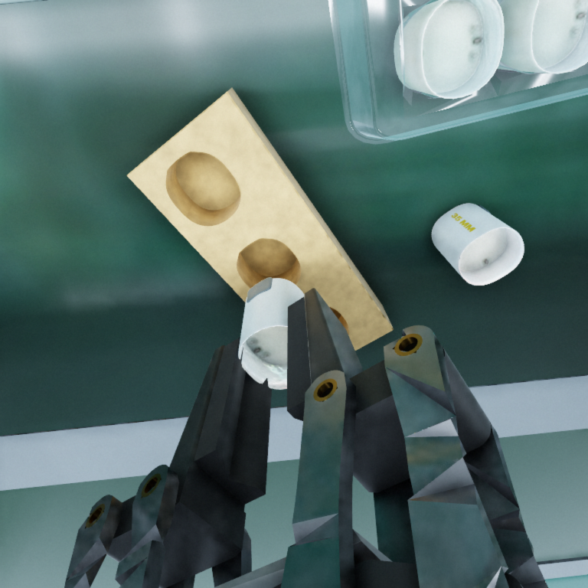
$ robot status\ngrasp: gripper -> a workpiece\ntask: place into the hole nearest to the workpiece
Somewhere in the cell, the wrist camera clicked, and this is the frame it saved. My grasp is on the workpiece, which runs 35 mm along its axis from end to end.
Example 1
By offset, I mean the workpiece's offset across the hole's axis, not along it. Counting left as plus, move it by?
4 mm
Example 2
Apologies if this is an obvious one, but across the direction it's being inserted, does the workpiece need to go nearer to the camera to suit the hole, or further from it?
nearer
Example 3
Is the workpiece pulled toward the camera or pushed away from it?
pushed
